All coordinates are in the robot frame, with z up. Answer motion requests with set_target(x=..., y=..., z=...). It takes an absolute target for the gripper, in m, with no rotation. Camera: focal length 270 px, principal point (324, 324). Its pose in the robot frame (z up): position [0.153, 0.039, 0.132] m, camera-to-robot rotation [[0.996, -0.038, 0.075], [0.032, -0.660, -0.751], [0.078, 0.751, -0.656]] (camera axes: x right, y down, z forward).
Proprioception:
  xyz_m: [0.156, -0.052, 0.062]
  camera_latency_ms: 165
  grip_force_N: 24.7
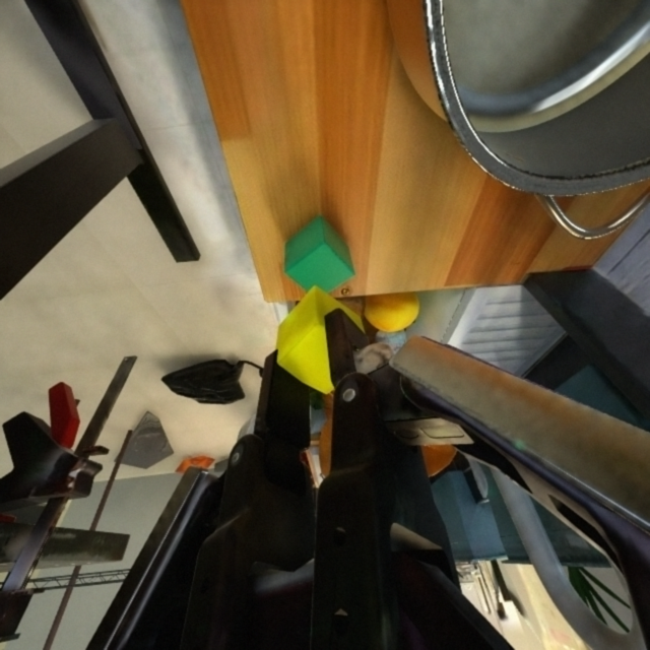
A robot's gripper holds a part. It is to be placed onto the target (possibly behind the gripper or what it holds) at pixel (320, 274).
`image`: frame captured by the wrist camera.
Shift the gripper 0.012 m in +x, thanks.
set_target(x=0.168, y=-0.052, z=0.062)
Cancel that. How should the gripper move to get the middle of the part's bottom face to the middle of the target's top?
set_target(x=0.158, y=-0.048, z=0.030)
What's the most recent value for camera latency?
165 ms
